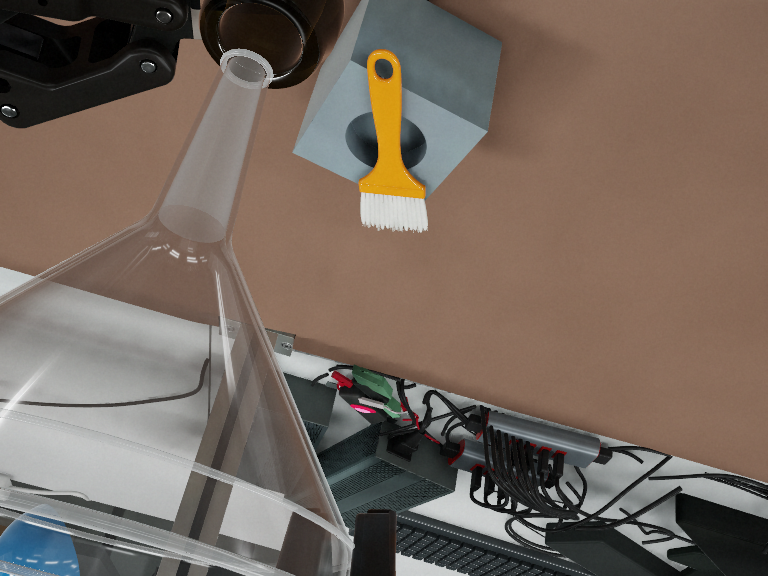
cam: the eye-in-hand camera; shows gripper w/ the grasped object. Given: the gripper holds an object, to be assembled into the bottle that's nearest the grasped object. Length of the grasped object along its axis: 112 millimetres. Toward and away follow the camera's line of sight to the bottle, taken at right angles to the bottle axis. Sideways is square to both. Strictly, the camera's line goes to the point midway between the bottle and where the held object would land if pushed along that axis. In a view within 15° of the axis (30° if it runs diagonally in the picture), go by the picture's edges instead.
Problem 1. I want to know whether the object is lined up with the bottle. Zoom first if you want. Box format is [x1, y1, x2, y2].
[90, 0, 390, 300]
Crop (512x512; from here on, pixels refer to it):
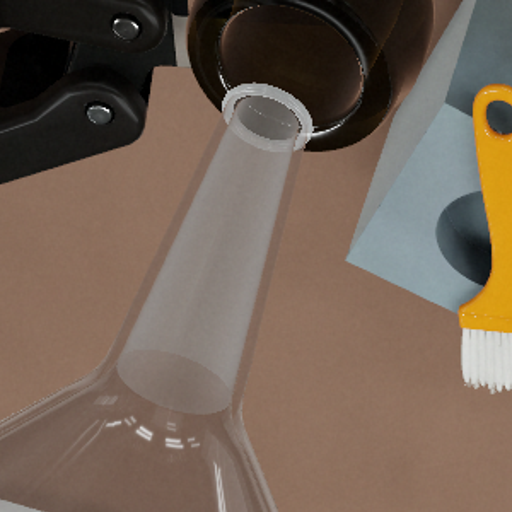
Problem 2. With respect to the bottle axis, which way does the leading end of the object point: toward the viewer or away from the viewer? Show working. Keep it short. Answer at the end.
If it were straight, the object would be seen about 45° from end-on
It's seen about 52° from end-on
Its back end leans 52 - 45 = 7° away from the viewer, so its leading end points toward the viewer
Answer: Toward
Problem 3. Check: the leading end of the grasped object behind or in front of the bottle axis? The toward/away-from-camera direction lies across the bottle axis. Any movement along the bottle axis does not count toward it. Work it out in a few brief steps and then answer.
Leading end at [269, 113], bottle at [288, 71]
Gap along the axis ≈ 5.5 mm
Pushed straight in, it lands at [280, 86]
Its miss has a component of 17.2 px away from the viewer
Scale that way ≈ 5.54 px/mm
Offset = 17.2 / 5.54 = 3.1 mm
Answer: Behind
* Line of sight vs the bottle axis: 43°
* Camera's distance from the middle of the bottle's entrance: 20.7 cm
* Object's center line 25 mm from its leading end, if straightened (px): [214, 247]
